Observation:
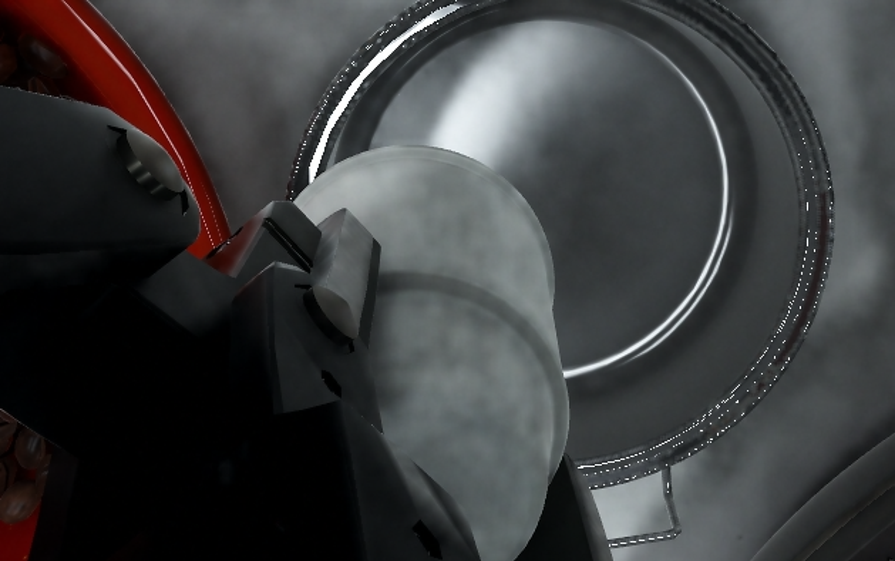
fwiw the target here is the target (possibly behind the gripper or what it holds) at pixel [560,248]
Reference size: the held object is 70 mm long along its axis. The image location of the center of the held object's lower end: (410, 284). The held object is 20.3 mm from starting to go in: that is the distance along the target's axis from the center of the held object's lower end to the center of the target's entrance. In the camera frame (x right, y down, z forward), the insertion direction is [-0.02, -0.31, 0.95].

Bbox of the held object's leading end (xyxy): [268, 144, 552, 413]
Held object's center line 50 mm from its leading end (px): (409, 420)
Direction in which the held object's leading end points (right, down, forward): [-0.04, -0.32, 0.95]
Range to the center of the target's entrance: 19.5 cm
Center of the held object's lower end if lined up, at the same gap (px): (574, 282)
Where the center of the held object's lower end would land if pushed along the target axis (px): (412, 249)

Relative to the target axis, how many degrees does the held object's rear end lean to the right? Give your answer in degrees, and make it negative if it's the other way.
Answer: 1

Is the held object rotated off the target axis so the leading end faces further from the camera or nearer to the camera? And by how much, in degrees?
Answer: Nearer, 1°

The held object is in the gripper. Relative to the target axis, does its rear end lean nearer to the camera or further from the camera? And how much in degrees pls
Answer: Further, 1°
